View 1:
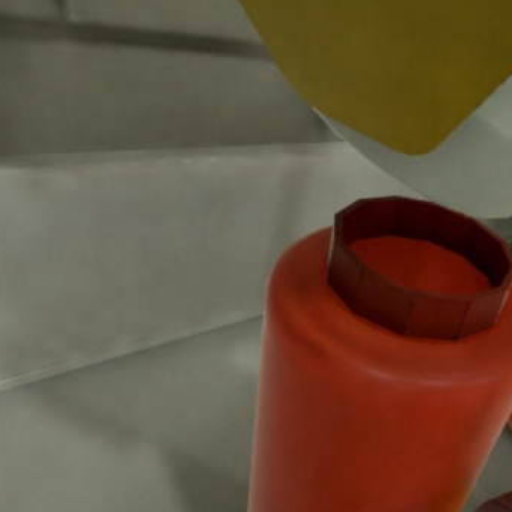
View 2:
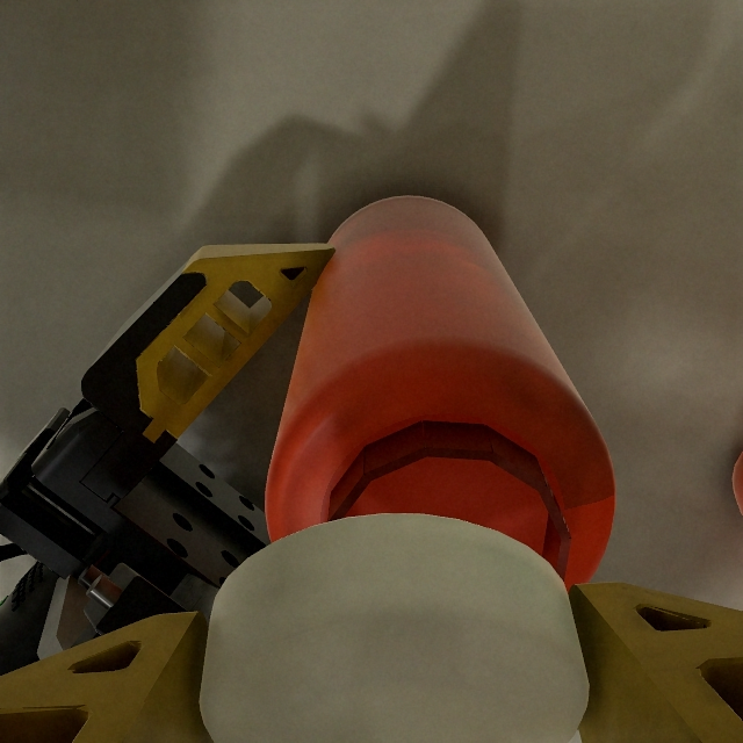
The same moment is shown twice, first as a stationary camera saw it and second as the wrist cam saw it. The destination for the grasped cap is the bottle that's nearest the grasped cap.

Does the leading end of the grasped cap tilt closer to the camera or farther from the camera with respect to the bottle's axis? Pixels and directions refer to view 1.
farther

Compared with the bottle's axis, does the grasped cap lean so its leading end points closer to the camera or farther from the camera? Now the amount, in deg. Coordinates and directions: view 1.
3 degrees farther

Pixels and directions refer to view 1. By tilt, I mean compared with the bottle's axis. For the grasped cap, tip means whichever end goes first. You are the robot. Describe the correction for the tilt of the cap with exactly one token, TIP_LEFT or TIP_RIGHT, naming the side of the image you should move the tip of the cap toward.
TIP_RIGHT

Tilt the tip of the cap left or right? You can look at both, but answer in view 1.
Right

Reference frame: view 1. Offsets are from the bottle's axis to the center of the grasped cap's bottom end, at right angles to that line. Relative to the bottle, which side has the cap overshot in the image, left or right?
Left

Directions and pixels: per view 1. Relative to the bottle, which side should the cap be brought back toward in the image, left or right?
Right

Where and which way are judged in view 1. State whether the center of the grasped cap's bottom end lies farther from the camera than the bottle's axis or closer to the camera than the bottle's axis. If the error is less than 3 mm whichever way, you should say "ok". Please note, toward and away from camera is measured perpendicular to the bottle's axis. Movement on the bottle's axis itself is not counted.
closer

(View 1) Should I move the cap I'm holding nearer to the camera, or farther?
I should move it farther.
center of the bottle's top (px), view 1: [427, 240]
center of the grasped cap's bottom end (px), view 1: [411, 122]
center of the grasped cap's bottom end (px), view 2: [390, 620]
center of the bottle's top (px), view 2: [446, 557]
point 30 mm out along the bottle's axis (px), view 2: [466, 711]
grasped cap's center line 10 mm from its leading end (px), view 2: [394, 703]
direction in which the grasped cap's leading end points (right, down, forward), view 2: [-0.02, -0.66, 0.75]
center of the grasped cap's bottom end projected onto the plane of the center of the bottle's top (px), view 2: [388, 522]
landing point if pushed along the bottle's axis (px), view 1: [382, 248]

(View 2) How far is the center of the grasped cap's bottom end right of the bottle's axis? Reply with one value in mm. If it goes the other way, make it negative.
-7.6

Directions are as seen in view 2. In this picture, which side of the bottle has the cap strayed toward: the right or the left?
It has strayed toward the left.
